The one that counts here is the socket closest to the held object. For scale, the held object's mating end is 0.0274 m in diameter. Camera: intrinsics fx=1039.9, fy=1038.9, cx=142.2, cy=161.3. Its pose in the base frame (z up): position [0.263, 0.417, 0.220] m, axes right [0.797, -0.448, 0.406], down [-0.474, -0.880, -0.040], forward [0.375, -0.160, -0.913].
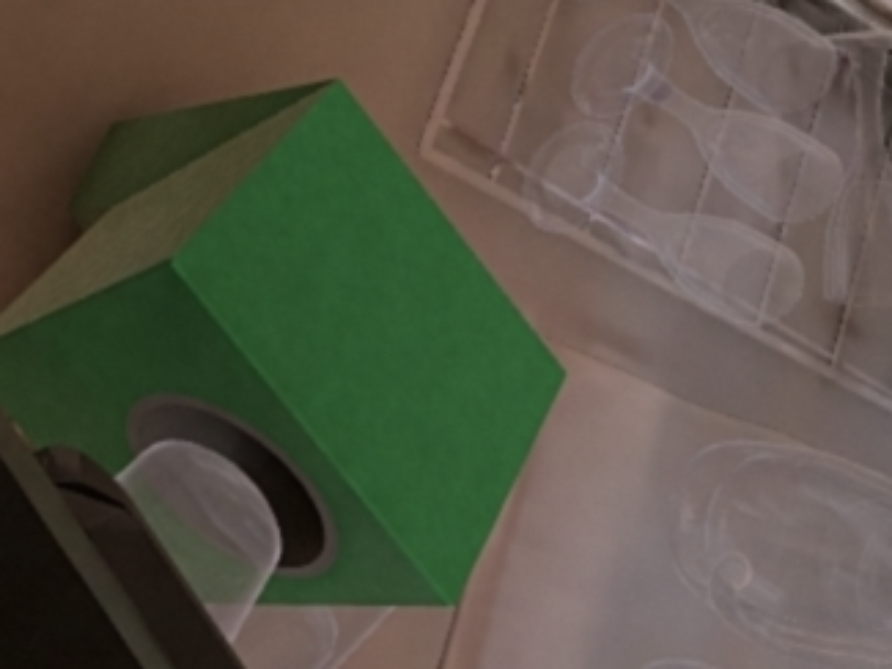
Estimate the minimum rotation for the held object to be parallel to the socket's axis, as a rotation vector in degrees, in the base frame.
[3, -6, 7]

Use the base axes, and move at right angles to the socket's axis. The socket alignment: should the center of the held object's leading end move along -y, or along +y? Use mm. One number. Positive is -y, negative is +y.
-1.9

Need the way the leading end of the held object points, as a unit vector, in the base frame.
[0.91, -0.01, -0.41]

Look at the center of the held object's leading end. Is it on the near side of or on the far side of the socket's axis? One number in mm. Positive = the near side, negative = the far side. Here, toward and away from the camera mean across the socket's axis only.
-3.8

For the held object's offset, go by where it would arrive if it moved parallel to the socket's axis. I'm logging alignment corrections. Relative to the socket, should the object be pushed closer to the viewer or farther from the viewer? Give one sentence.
It should be pushed closer to the viewer.

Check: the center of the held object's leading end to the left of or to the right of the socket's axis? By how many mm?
left, 0.4 mm

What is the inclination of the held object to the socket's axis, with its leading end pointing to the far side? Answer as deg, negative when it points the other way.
+9.7

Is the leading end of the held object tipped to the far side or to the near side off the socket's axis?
far side

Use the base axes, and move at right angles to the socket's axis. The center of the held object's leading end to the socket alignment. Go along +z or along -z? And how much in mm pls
+z, 3.2 mm

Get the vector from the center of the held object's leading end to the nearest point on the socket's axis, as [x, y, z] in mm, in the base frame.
[0.8, 1.9, 3.2]
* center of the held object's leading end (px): (209, 507)
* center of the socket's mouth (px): (226, 487)
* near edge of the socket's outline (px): (259, 441)
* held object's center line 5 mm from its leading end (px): (191, 529)
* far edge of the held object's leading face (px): (180, 546)
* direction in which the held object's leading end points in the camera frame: [0.56, -0.40, 0.72]
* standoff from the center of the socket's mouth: 2.2 mm
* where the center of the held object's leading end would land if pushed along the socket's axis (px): (217, 495)
